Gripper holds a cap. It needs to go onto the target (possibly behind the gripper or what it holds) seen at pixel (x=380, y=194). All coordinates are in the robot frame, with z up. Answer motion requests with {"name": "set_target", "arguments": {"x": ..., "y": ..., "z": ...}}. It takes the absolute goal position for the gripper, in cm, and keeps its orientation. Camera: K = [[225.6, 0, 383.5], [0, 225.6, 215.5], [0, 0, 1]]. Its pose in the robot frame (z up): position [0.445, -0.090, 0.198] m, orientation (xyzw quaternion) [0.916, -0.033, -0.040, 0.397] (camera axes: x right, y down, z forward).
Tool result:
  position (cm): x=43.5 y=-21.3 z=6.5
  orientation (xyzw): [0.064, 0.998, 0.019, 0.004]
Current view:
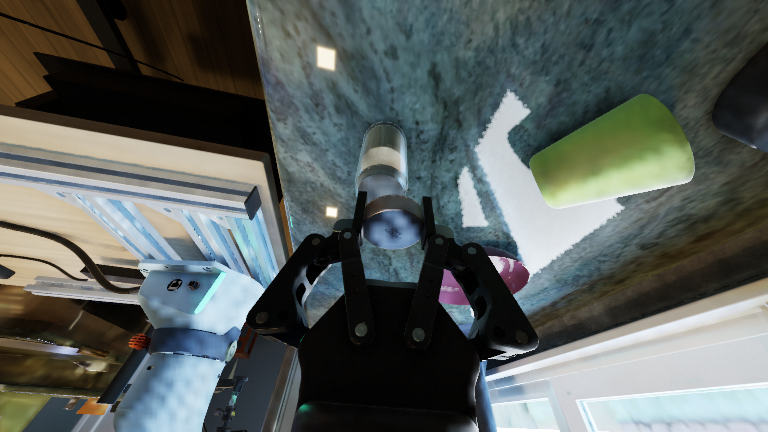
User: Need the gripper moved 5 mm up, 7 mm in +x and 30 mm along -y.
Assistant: {"name": "set_target", "arguments": {"x": 44.2, "y": -24.3, "z": 7.0}}
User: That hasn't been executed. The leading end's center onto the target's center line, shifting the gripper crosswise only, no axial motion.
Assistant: {"name": "set_target", "arguments": {"x": 42.5, "y": -20.6, "z": 6.5}}
